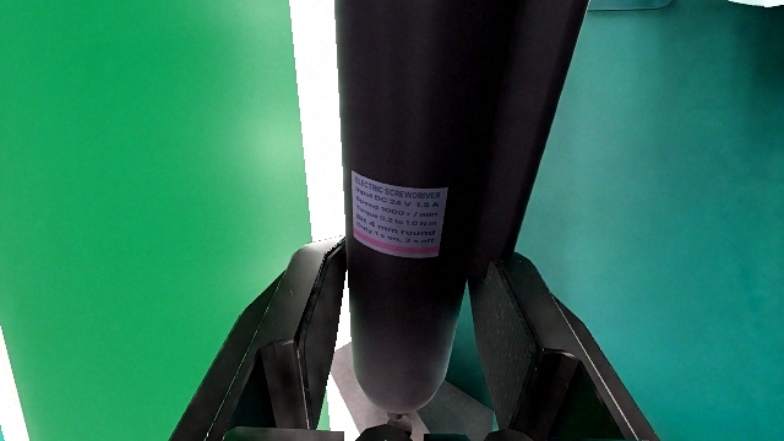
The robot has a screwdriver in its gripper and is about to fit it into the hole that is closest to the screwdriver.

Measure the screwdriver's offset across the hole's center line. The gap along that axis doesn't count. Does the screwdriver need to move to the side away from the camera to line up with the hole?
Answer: No

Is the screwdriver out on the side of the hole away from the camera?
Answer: Yes

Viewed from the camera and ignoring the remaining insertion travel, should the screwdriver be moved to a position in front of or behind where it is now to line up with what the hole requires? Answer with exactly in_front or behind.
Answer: in_front

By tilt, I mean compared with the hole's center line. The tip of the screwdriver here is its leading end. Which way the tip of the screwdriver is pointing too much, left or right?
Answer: It points too much to the left.
